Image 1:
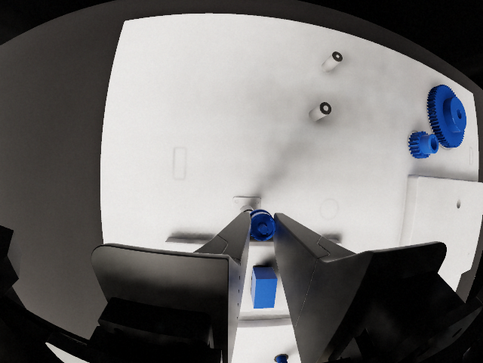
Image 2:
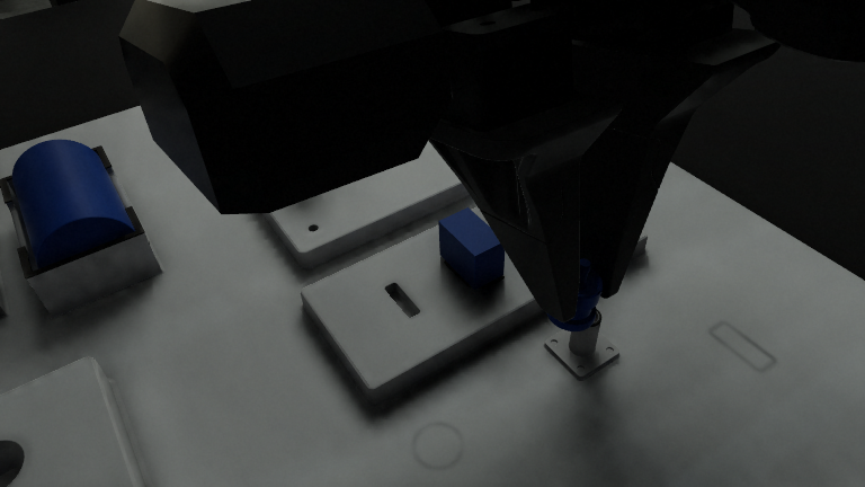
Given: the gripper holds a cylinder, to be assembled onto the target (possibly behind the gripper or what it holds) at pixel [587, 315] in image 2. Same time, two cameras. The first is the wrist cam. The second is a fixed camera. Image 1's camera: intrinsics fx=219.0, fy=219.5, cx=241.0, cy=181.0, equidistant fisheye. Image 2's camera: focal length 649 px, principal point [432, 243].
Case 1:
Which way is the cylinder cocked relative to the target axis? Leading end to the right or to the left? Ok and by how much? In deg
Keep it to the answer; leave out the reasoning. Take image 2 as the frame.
left, 5 deg
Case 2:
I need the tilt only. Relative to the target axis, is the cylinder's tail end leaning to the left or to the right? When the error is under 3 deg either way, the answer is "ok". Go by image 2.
right
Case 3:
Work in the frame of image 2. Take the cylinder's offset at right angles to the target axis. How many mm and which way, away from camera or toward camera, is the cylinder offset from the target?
2.9 mm toward the camera.
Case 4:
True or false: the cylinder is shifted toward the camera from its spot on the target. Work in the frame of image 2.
True
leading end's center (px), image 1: [259, 222]
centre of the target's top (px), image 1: [248, 216]
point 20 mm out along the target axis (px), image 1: [253, 226]
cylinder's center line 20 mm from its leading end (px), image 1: [263, 229]
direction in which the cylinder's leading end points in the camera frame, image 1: [-0.02, 0.01, 1.00]
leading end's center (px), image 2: [570, 313]
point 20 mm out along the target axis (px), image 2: [596, 268]
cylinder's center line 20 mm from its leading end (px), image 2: [583, 267]
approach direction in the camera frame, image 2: [0.04, 0.73, 0.68]
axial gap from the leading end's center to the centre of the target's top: 2.6 mm
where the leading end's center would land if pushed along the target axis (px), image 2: [569, 319]
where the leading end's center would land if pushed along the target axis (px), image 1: [258, 220]
